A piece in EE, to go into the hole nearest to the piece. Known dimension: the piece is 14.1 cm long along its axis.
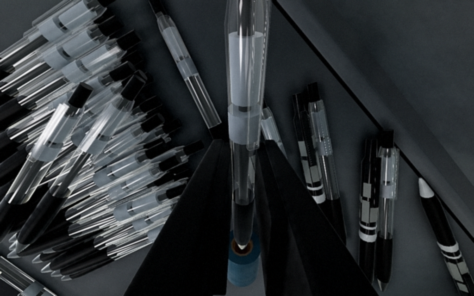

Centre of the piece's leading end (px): (242, 247)
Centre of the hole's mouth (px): (242, 244)
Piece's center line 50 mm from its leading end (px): (243, 204)
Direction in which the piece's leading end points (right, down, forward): [0.01, 0.75, 0.66]
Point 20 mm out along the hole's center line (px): (242, 227)
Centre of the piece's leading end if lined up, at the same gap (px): (242, 243)
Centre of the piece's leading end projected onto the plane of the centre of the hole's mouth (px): (242, 248)
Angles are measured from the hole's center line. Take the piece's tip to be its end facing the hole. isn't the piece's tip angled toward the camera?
no
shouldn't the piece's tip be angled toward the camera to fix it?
yes
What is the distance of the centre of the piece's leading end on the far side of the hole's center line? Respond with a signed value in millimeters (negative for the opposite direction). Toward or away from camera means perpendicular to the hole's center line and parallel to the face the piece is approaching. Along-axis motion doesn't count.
-2.8
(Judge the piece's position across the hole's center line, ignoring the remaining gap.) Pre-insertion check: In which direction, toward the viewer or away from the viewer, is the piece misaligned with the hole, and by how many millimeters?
Toward the viewer, 2.8 mm
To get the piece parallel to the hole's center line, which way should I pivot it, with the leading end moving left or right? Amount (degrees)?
0°
